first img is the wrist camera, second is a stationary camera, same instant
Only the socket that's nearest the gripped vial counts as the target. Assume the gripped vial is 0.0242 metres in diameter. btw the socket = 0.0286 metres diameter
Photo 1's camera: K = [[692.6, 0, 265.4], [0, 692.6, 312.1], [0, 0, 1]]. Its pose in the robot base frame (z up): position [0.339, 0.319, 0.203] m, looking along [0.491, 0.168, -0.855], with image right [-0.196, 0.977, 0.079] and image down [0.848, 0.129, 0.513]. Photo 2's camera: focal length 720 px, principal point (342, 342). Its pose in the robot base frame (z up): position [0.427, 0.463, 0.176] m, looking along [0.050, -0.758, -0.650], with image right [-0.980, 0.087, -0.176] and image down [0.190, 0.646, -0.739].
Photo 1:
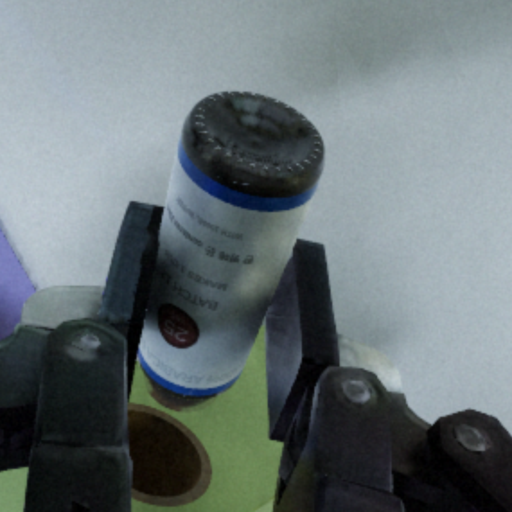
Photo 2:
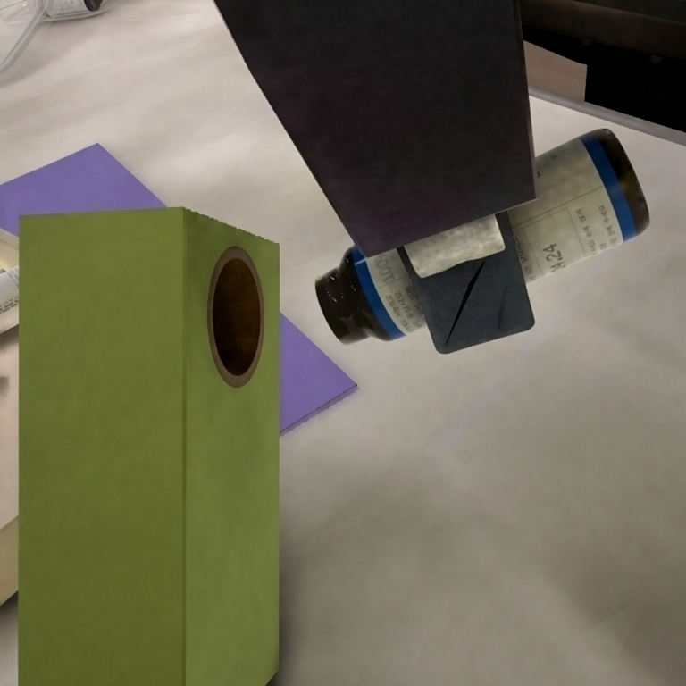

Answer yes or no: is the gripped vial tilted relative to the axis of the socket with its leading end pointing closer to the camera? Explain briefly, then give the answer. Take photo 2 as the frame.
If it were straight, the gripped vial would be seen about 74° from end-on
It's seen about 73° from end-on
Its back end leans 74 - 73 = 1° closer to the camera, so its leading end points farther from the camera
Final answer: No
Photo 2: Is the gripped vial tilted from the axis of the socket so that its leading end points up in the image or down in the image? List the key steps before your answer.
Leading end at (334, 310)
50 mm back along its center line: (536, 218)
If it were straight, that would be at (555, 308)
The difference has a component of 89.3 px up in the image
At about 4.63 px/mm, that's 89.3 / 4.63 = 19.3 mm
Its back end leans asin(19.3 / 50) = 23° that way, so its leading end points down in the image
Final answer: Down
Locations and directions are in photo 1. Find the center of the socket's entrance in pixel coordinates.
(149, 451)
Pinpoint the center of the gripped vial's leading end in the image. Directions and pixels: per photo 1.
(183, 378)
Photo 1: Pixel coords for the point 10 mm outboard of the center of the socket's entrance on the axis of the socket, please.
(165, 422)
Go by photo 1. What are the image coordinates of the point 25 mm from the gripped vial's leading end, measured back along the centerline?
(204, 310)
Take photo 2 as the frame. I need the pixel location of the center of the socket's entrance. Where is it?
(238, 317)
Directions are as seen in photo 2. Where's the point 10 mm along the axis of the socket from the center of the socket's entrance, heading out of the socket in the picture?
(277, 316)
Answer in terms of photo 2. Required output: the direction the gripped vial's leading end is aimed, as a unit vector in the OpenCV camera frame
[-0.88, 0.38, 0.29]
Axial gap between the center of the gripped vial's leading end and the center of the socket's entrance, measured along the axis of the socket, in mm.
23.9 mm
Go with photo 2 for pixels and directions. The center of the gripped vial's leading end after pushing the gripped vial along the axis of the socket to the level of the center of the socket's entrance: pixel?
(240, 311)
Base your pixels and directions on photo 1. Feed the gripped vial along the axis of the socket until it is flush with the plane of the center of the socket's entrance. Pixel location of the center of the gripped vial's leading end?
(142, 449)
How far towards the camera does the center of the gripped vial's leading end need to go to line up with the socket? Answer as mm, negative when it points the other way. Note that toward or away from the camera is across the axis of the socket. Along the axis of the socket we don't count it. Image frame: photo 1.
-0.7
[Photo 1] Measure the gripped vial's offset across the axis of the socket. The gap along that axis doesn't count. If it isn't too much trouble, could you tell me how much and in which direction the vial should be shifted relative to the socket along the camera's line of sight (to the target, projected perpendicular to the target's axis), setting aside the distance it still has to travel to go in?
0.7 mm away from the camera
